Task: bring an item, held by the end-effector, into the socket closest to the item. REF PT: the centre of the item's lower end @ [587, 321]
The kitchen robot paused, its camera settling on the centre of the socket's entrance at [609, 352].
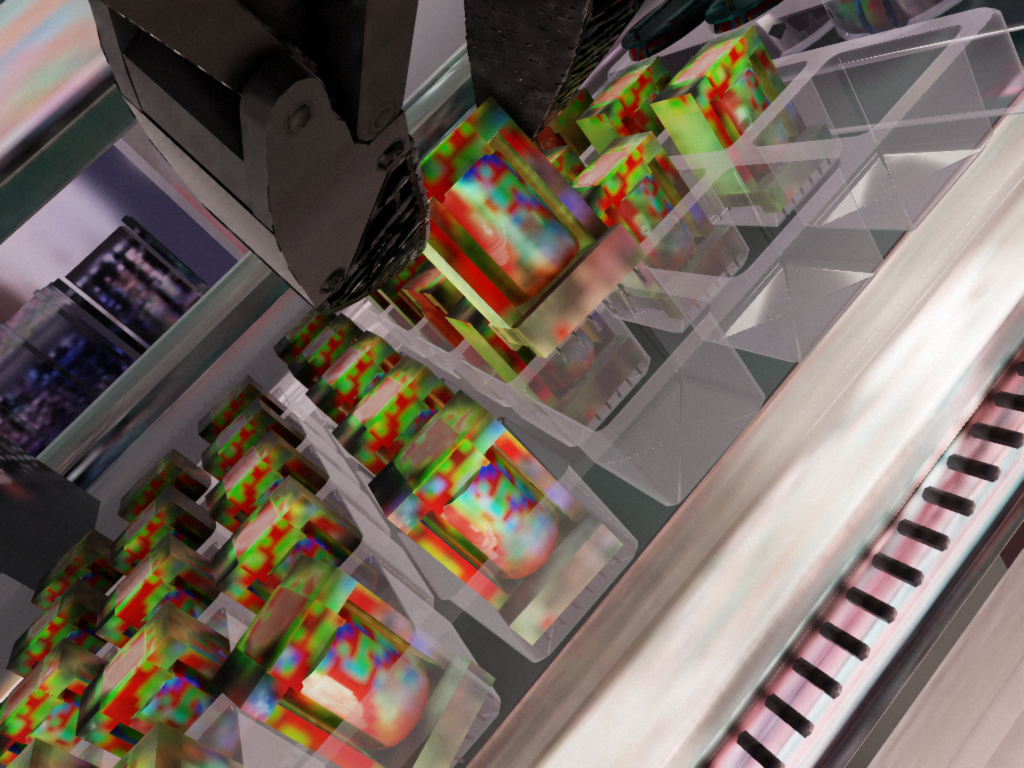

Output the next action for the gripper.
Tilt the item's top 4° to the right and 14° toward the viewer, pivoting on its bottom. Turn it 4° anticlockwise, as seen from its top. Then guide it straight in.
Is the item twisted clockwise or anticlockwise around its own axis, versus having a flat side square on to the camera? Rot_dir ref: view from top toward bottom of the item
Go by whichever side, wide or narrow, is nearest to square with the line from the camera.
anticlockwise
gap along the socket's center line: 11 mm
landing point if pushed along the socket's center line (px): [611, 350]
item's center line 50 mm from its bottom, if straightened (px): [453, 155]
